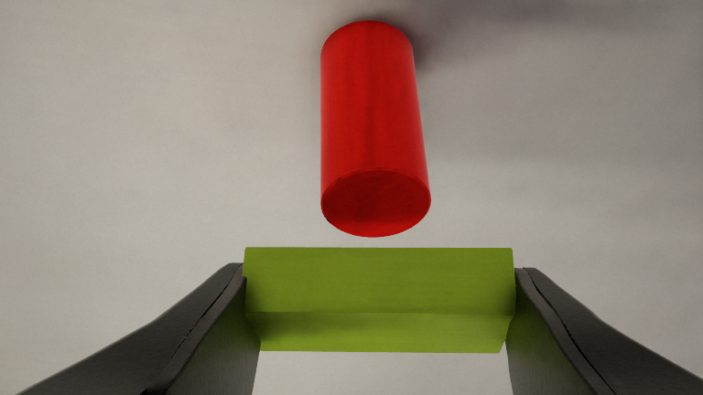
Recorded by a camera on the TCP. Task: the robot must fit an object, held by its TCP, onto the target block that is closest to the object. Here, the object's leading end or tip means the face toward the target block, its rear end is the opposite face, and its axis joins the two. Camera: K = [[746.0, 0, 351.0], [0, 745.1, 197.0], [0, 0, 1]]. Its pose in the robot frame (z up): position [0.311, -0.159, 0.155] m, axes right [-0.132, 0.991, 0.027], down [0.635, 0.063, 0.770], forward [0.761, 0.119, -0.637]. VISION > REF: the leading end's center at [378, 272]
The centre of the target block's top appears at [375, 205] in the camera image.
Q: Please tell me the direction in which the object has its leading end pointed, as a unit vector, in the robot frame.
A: [-0.21, 0.02, -0.98]
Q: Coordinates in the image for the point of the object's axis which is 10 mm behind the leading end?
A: [378, 319]
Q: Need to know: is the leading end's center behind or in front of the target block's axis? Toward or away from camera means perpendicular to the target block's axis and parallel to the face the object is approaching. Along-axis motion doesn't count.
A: In front
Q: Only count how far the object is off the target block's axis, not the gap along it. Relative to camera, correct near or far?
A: Far
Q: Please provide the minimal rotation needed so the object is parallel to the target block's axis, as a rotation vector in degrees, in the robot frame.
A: [-1, -12, 0]
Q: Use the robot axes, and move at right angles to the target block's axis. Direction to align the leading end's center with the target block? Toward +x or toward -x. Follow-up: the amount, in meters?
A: +x, 0.002 m
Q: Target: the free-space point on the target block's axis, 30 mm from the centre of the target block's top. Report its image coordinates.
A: [383, 324]
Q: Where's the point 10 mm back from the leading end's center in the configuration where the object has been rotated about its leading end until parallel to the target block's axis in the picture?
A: [381, 314]
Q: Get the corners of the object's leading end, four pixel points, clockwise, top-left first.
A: [244, 246], [512, 246], [495, 294], [264, 293]
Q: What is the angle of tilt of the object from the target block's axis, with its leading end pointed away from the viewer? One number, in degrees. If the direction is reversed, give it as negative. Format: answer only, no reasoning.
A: -11.8
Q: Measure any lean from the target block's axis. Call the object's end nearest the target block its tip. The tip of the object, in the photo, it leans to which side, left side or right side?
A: right
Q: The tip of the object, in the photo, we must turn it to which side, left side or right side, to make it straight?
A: left
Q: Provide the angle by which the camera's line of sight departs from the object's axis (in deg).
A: 68.1 degrees
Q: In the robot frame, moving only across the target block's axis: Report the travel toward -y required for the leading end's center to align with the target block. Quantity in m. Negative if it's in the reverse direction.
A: -0.001
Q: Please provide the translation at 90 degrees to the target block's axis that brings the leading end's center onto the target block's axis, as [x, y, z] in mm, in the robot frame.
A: [2.3, 0.8, 0.0]
